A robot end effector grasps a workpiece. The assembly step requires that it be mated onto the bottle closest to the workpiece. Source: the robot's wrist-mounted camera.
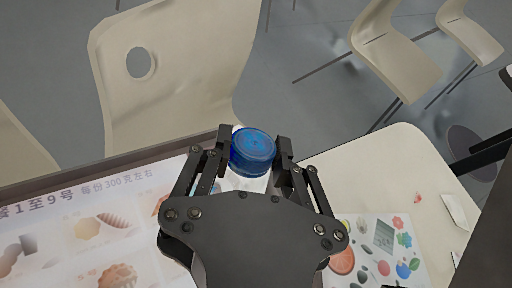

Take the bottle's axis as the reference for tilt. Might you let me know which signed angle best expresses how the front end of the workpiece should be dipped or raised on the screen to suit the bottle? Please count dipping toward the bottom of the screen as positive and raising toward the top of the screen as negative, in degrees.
-17°
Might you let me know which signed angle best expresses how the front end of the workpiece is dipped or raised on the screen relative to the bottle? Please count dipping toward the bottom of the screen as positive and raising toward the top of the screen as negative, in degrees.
+17°
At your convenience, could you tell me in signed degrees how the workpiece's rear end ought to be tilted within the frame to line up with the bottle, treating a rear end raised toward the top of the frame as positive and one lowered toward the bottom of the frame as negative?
-17°
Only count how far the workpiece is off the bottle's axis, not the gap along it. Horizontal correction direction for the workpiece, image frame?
left
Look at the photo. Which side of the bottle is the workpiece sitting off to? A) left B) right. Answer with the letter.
B
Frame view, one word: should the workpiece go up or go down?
down
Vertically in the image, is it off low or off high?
High
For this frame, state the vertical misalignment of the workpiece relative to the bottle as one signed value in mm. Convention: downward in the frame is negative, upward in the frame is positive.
+7.3 mm
